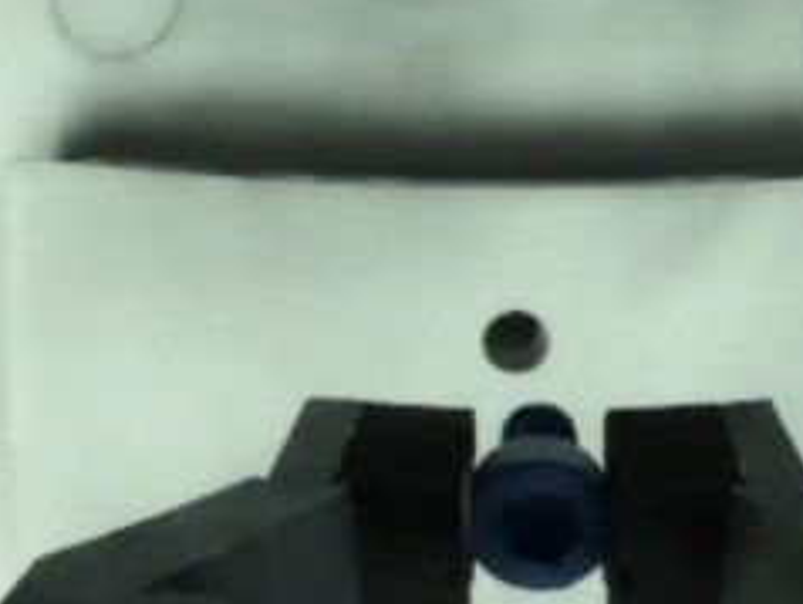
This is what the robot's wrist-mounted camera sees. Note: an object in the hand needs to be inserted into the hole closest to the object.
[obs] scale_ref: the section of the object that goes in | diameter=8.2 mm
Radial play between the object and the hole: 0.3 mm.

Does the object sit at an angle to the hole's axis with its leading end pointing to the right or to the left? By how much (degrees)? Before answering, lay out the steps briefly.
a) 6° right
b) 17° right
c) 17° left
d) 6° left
Leading end at [538, 435]
20 mm back along its center line: [537, 496]
If it were straight, that would be at [561, 498]
The difference has a component of 24.4 px to the left
At about 11.11 px/mm, that's 24.4 / 11.11 = 2.2 mm
Its back end leans asin(2.2 / 20) = 6° that way, so its leading end points to the right
Answer: a

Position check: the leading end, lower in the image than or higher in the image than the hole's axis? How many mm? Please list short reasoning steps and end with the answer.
Leading end at [538, 435], hole at [516, 341]
Gap along the axis ≈ 31.6 mm
Pushed straight in, it lands at [515, 369]
Its miss has a component of 27.3 px toward the bottom of the picture
Scale that way ≈ 6.71 px/mm
Offset = 27.3 / 6.71 = 4.1 mm
Answer: 4.1 mm lower

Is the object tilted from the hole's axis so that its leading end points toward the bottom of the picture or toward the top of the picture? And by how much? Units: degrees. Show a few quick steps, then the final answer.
Leading end at [538, 435]
20 mm back along its center line: [537, 496]
If it were straight, that would be at [561, 498]
The difference has a component of 3.1 px toward the top of the picture
At about 9.64 px/mm, that's 3.1 / 9.64 = 0.3 mm
Its back end leans asin(0.3 / 20) = 1° that way, so its leading end points toward the bottom of the picture
Answer: 1° down
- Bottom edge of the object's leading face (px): [538, 469]
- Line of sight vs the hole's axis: 13°
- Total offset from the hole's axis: 4.1 mm
